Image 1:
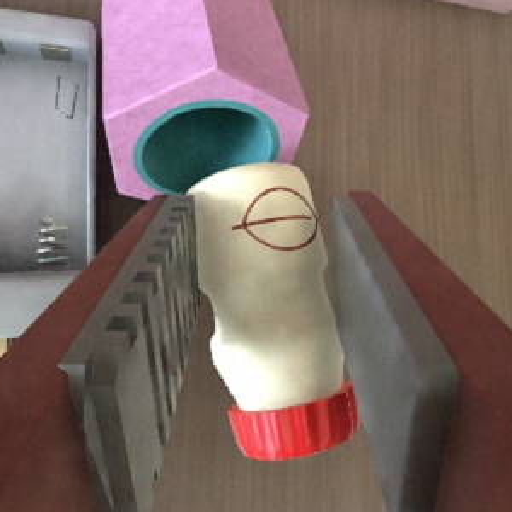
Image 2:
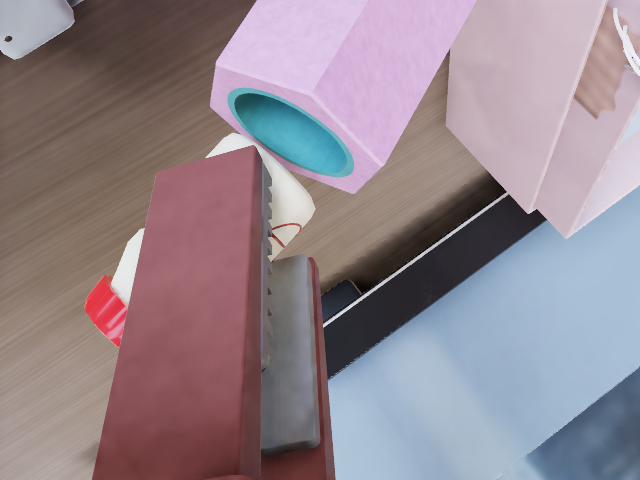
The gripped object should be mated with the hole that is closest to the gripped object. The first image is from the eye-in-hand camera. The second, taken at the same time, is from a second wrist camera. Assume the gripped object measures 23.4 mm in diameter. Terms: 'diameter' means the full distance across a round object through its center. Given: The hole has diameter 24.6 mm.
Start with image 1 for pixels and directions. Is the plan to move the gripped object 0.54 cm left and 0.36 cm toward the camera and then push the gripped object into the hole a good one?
No. Swing the gripped object's back end 16.5° toward the camera, pivoting on its leading end. Then make that move, and guide it straight in.
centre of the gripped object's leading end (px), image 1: (243, 183)
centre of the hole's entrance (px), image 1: (208, 156)
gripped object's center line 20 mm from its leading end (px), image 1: (266, 288)
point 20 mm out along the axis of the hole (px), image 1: (224, 251)
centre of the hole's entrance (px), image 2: (290, 135)
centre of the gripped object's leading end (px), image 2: (277, 168)
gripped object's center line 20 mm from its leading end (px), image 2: (208, 243)
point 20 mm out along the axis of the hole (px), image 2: (236, 222)
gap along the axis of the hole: 0.49 cm
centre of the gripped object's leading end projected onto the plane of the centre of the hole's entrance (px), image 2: (289, 148)
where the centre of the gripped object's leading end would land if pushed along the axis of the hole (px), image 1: (238, 163)
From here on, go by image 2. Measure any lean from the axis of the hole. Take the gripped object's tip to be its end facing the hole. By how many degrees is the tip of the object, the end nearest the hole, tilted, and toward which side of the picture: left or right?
11.2° to the right
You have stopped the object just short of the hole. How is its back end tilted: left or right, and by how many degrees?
Left, 11.2°
